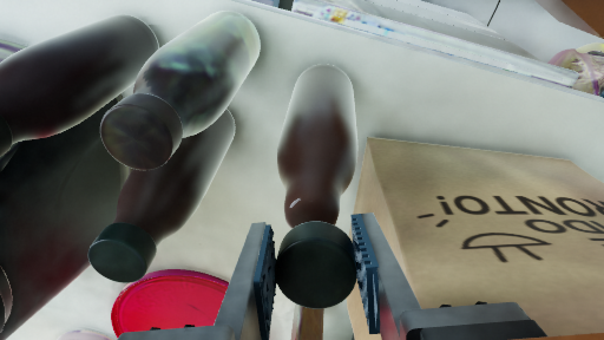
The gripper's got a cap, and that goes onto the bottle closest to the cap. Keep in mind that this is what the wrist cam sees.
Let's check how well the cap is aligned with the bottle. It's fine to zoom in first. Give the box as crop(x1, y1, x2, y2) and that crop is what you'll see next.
crop(240, 140, 410, 310)
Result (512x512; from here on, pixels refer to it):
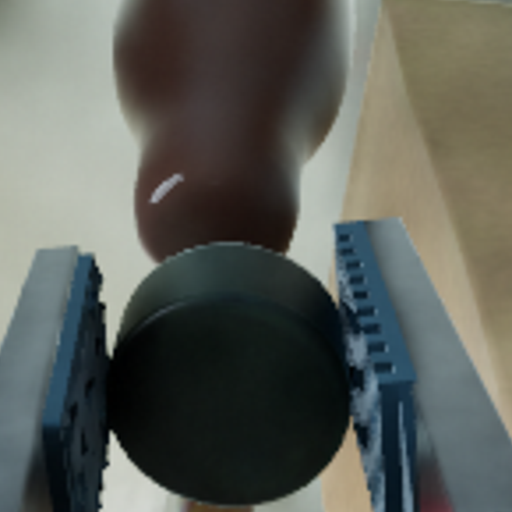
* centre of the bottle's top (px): (213, 239)
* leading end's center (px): (232, 343)
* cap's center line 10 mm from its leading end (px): (228, 385)
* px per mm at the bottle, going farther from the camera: 5.1
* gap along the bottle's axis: 25.0 mm
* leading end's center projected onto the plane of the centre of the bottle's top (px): (239, 231)
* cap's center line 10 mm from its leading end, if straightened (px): (229, 397)

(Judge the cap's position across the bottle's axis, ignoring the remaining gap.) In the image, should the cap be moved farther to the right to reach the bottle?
No

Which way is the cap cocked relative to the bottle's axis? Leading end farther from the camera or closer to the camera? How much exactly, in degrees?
11 degrees farther

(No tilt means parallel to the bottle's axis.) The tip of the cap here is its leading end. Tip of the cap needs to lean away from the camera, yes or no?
No

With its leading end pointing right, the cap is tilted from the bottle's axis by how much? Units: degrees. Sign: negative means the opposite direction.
1

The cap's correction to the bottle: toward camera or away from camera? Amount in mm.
Away from camera, 2.0 mm.

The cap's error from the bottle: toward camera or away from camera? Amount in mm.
Toward camera, 2.0 mm.
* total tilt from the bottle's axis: 11 degrees
